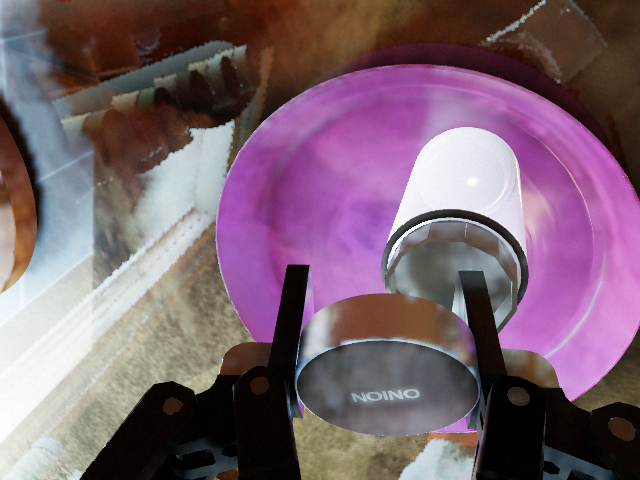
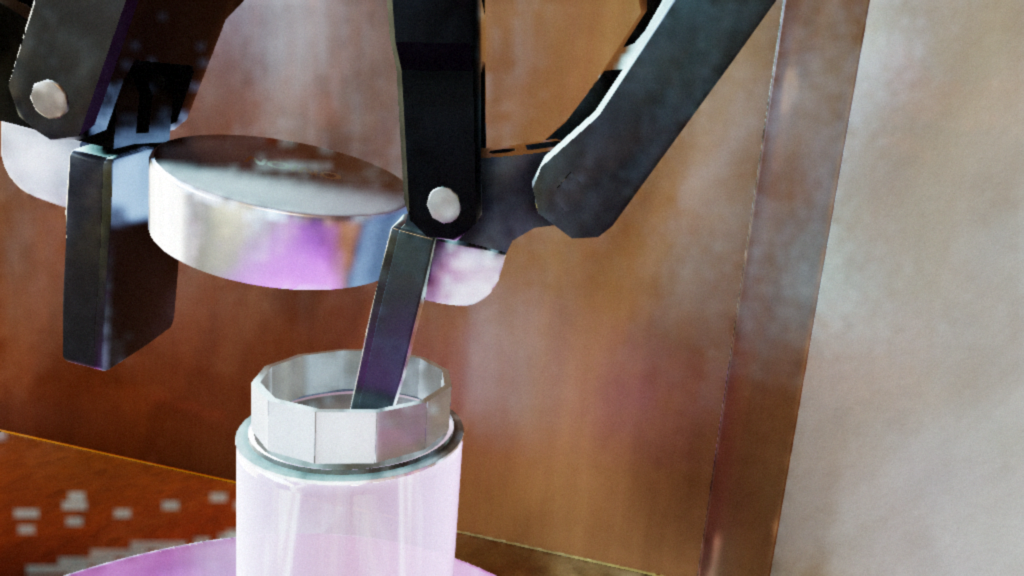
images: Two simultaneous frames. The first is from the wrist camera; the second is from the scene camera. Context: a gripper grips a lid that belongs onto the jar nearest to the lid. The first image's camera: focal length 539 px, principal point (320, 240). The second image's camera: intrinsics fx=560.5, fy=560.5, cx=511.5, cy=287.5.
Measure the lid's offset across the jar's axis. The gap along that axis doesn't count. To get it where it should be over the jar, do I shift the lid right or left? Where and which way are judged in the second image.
right

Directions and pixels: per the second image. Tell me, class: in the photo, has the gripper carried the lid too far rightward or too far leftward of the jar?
It has carried it too far leftward.

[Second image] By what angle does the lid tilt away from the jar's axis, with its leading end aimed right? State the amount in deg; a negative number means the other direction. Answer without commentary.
-6

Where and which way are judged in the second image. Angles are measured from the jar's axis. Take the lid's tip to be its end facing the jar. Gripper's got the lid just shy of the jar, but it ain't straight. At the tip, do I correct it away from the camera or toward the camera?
Toward

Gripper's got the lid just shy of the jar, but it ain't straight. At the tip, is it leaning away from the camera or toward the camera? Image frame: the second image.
Away

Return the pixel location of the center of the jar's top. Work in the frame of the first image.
(448, 294)

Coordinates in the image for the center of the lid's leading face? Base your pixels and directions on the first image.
(385, 349)

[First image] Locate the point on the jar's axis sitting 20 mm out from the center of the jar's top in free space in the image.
(442, 338)

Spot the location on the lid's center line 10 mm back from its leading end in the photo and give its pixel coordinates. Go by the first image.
(385, 384)

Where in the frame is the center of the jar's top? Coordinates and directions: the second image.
(356, 375)

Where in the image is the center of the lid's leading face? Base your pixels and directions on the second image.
(287, 235)

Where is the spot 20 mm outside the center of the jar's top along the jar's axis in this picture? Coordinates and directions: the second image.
(359, 275)

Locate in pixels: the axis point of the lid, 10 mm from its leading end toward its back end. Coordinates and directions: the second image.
(293, 184)

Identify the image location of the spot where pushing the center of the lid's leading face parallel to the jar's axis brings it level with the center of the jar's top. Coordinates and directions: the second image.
(285, 372)

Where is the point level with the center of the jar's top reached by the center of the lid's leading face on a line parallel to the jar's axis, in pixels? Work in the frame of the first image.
(401, 289)

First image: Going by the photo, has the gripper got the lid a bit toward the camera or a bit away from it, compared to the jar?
A bit away from the camera, 2.0 mm.

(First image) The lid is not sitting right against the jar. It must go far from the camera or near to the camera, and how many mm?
Near to the camera, by 2.0 mm.
